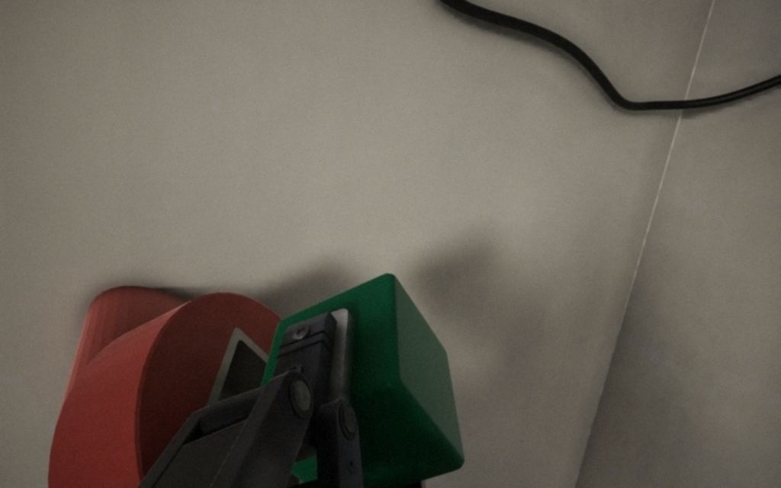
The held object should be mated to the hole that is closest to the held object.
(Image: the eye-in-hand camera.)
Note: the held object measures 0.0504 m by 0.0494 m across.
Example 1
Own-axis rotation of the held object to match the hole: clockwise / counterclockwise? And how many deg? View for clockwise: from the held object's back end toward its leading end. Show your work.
Across its leading end, its midline runs from x=292, y=477 to x=312, y=357
Matched to the hole, that would run from x=293, y=478 to x=311, y=356
So it's rolled about 1° clockwise
=> counterclockwise, 1 degree
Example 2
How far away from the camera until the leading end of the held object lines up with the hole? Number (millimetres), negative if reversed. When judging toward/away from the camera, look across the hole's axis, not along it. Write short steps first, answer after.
Leading end at x=303, y=409, hole at x=265, y=425
Gap along the axis ≈ 21.3 mm
Pushed straight in, it lands at x=256, y=427
Its miss has a component of 8.6 px closer to the camera
Scale that way ≈ 1.7 px/mm
Offset = 8.6 / 1.7 = 5.1 mm
=> 5.1
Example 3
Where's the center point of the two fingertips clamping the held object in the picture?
x=360, y=365
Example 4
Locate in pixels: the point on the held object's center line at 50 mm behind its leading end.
x=426, y=363
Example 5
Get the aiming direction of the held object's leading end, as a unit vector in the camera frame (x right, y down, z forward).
[-0.88, 0.41, 0.24]
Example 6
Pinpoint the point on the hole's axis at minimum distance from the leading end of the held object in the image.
x=310, y=407
